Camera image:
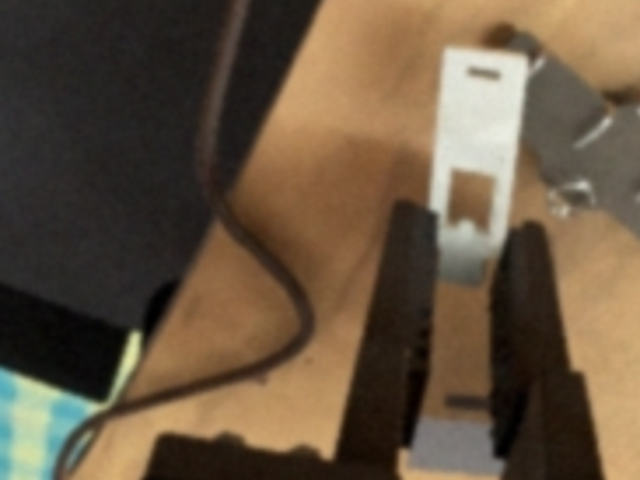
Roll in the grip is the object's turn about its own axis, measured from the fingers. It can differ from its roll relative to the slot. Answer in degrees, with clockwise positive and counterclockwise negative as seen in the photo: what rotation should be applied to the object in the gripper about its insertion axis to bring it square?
-13.2°

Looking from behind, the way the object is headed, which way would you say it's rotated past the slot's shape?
Clockwise.

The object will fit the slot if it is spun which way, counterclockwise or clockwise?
counterclockwise

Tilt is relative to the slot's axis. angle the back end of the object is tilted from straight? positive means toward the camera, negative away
-14.3°

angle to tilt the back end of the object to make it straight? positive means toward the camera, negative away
+14.3°

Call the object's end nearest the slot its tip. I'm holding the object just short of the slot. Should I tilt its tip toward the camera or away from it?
Away from the camera.

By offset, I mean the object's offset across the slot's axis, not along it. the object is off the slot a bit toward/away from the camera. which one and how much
away, 8.2 mm

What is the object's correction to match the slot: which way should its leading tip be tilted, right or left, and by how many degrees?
Left, 2.7 degrees

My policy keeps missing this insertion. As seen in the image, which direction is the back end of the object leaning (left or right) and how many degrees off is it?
Left, 2.7 degrees

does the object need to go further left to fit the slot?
no

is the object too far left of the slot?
yes
